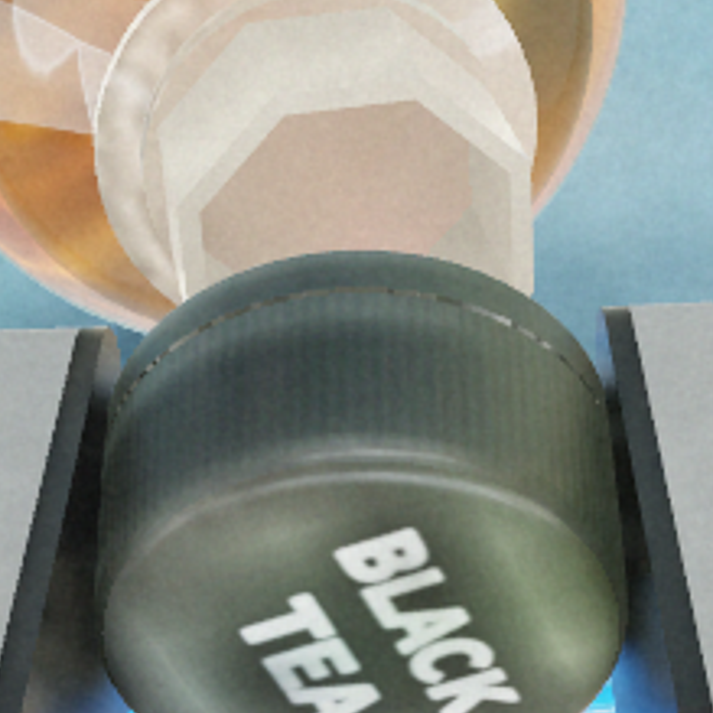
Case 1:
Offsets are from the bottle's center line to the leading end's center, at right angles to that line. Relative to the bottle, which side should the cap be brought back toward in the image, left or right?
Right
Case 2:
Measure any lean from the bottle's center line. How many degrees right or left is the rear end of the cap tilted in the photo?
13° left.
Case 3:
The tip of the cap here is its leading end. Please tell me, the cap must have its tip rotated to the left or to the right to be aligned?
To the left.
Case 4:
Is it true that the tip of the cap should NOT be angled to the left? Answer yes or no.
no
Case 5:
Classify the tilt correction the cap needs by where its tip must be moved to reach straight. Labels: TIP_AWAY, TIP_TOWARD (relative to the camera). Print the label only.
TIP_AWAY
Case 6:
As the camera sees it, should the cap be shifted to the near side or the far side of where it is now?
the near side
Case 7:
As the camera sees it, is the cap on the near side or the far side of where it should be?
the far side
